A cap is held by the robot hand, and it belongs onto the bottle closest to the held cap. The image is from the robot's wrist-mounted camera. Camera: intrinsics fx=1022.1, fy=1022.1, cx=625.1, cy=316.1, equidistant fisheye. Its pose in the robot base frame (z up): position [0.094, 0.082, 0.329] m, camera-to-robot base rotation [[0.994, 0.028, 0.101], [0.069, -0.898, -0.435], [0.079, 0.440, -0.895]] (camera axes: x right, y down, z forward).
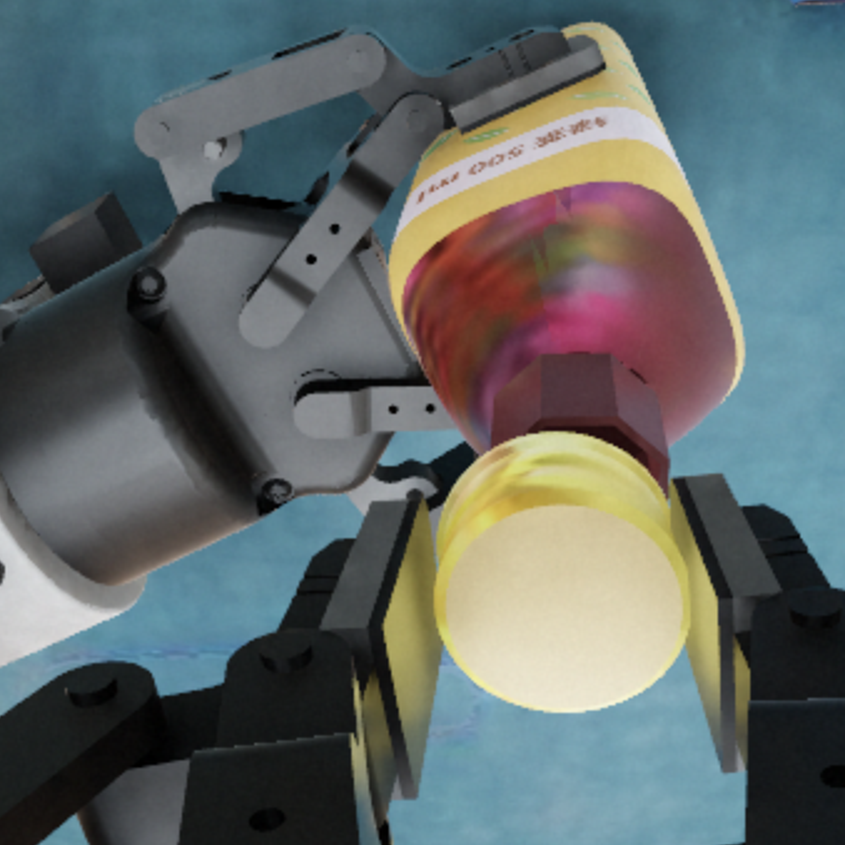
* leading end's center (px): (556,542)
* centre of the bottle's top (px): (579,492)
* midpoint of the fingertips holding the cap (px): (554,574)
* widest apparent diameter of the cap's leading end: 235 px
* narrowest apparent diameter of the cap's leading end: 212 px
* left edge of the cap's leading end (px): (438,547)
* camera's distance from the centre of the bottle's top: 14.9 cm
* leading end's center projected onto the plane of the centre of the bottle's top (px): (555,510)
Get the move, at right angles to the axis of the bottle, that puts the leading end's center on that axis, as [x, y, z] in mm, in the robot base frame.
[3.4, 3.3, 0.0]
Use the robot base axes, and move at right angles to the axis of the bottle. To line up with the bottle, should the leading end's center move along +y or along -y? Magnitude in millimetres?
3.3 mm +y
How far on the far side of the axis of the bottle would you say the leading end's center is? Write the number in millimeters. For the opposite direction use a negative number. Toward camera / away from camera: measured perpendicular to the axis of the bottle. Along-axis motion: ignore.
3.0
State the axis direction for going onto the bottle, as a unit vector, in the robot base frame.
[0.00, 0.00, -1.00]
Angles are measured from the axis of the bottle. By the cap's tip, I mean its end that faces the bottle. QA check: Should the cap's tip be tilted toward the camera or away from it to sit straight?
The tip should be tilted 17° toward the camera.
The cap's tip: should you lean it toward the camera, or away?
toward
